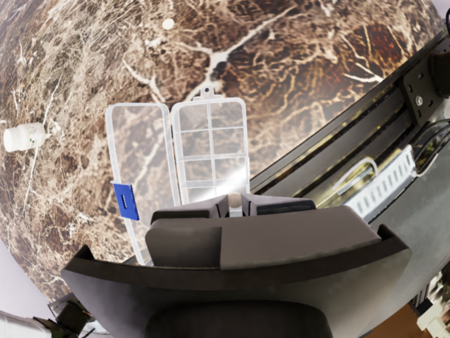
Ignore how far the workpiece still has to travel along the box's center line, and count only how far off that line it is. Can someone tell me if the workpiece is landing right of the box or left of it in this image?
It's landing right of it.
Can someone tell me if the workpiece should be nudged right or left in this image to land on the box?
It should be nudged left.
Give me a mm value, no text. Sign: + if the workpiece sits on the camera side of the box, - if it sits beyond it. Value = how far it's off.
-10.2
